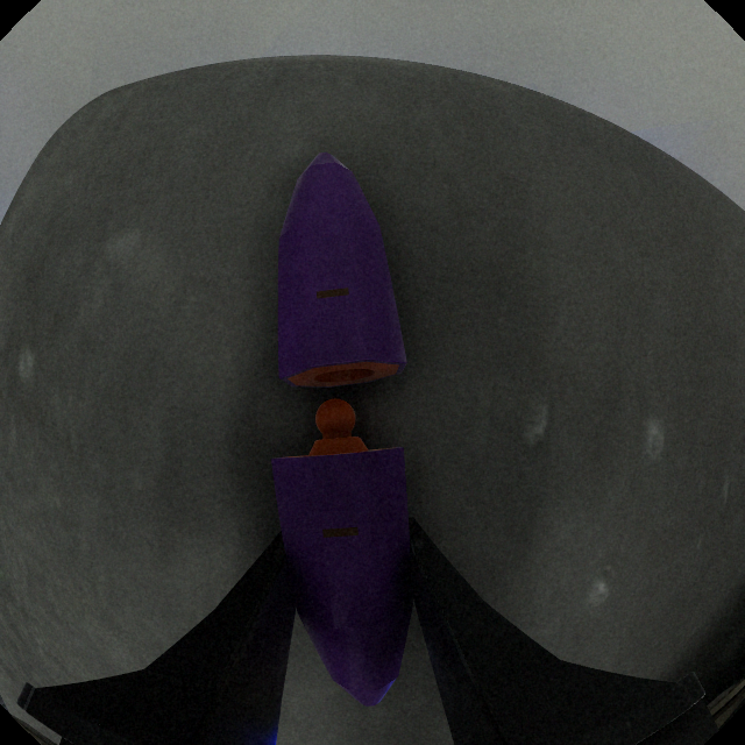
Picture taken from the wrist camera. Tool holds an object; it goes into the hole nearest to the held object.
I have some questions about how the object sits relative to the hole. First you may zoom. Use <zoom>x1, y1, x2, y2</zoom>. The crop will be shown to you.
<zoom>240, 350, 430, 540</zoom>
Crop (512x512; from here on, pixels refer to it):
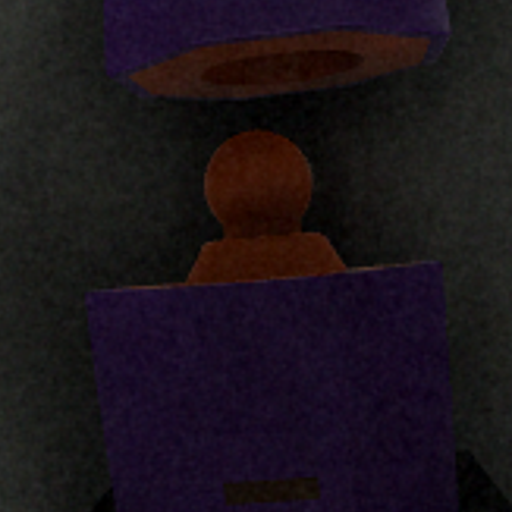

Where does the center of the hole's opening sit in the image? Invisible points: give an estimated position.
(282, 68)

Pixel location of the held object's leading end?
(253, 131)

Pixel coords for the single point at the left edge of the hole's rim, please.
(202, 76)

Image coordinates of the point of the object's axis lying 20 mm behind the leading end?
(271, 327)

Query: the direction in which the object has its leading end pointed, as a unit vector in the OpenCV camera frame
[-0.10, -0.97, 0.21]

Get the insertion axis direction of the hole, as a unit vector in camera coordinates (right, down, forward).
[-0.12, -0.98, 0.17]

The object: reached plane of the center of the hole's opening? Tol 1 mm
no

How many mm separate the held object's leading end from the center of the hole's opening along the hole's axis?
6.2 mm

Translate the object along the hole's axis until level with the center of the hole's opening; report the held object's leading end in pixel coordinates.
(247, 71)

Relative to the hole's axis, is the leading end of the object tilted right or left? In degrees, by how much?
1° right

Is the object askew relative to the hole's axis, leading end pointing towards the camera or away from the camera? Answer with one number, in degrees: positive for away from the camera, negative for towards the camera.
2
